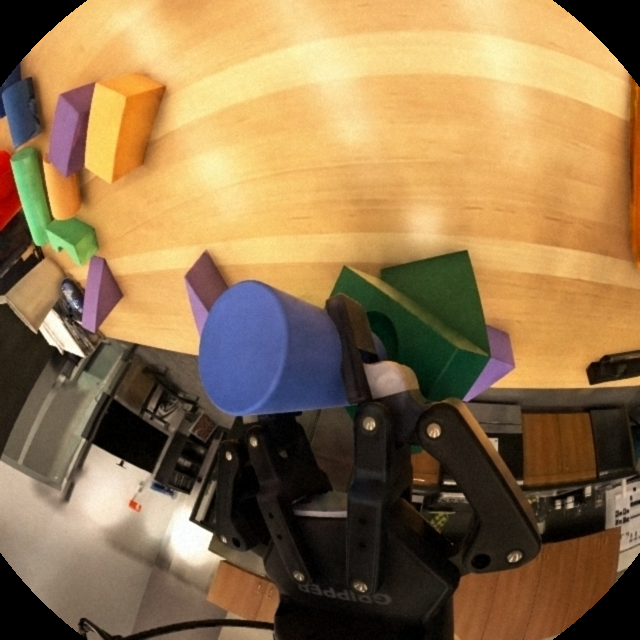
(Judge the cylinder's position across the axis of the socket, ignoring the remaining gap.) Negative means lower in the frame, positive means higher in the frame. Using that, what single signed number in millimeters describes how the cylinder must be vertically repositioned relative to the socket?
+8 mm

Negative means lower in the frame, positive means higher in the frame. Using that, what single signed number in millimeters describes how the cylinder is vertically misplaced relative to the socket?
-8 mm

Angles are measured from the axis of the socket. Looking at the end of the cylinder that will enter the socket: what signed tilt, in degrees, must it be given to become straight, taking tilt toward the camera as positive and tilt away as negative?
25°
